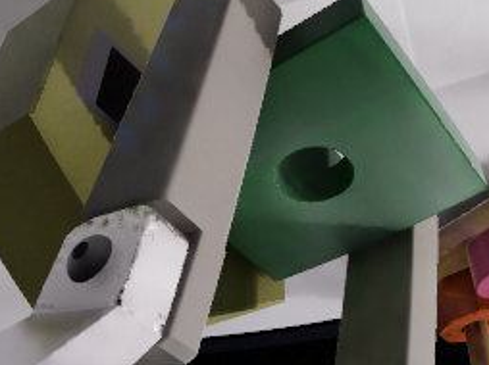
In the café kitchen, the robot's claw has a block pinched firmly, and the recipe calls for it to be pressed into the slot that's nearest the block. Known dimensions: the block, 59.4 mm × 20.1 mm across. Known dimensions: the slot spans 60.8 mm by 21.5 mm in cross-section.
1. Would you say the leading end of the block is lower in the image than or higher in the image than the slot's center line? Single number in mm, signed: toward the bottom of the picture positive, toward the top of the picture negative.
13.7
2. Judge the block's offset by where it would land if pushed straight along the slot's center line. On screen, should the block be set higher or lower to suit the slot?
higher
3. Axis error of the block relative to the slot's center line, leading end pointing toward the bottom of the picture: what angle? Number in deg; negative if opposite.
0
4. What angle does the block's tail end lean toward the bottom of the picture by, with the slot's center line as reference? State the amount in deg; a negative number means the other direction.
0
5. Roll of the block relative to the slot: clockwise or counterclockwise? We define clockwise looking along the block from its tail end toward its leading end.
Clockwise
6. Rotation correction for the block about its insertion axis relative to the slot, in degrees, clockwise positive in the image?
-5
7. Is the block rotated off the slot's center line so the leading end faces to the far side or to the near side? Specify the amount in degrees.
1° to the near side
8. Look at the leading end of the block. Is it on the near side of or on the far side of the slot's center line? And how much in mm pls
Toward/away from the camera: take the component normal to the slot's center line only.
3.5 mm to the near side
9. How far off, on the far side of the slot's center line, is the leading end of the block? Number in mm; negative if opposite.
-3.5
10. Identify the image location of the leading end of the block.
[209, 193]
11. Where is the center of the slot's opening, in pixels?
[186, 145]
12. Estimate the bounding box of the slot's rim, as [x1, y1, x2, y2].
[95, 45, 256, 234]
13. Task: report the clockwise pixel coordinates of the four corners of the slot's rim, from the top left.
[111, 45], [256, 174], [256, 234], [95, 104]
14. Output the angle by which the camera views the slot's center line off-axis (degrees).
59
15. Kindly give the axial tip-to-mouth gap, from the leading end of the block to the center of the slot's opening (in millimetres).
1.9
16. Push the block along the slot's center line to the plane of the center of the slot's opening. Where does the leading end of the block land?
[203, 196]
